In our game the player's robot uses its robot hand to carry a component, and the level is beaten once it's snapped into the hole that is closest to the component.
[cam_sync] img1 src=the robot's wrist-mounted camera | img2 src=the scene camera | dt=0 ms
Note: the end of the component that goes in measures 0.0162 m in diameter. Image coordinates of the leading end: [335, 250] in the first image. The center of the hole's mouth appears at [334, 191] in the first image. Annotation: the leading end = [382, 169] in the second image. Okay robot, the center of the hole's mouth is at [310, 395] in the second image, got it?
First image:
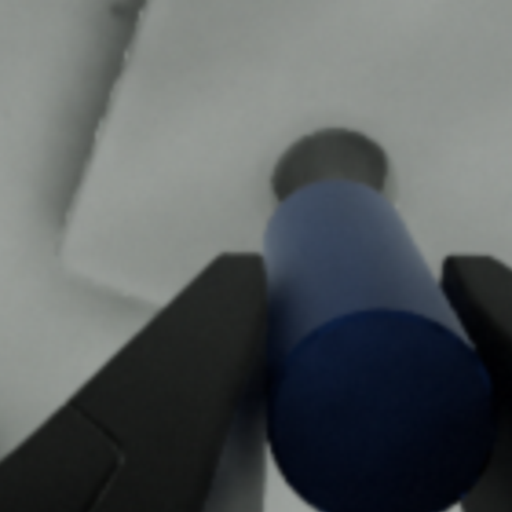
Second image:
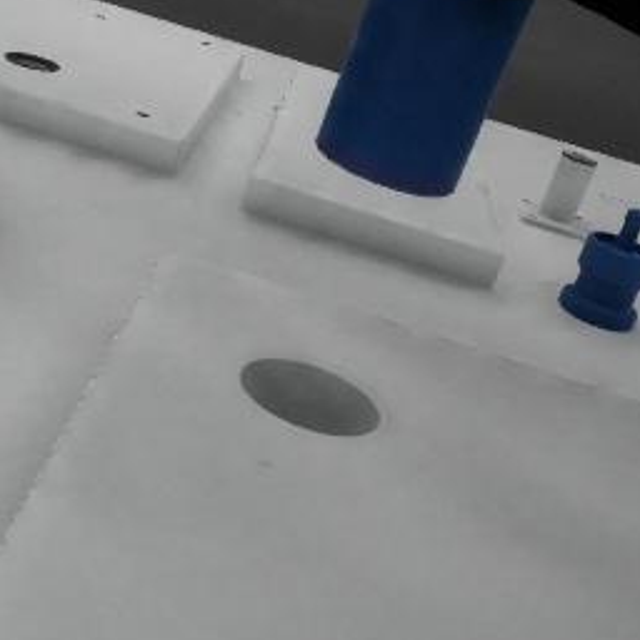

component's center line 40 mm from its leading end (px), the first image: [368, 371]
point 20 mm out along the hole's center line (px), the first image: [345, 229]
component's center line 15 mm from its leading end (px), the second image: [434, 40]
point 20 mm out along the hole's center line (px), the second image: [365, 242]
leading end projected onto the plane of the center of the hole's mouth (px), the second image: [304, 387]
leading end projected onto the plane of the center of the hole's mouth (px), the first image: [321, 192]
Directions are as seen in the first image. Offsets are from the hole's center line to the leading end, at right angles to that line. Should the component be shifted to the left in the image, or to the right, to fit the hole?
It should be shifted to the right.
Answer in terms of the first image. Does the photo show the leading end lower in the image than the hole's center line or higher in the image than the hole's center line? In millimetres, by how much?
0 mm
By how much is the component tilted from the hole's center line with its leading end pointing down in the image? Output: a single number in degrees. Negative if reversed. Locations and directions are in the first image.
2
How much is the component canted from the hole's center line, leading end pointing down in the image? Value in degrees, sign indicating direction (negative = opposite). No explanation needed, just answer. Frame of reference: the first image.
2
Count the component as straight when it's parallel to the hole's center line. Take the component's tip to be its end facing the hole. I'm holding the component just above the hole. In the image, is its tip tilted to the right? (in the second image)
No
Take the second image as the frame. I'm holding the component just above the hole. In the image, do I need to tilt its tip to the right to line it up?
Yes
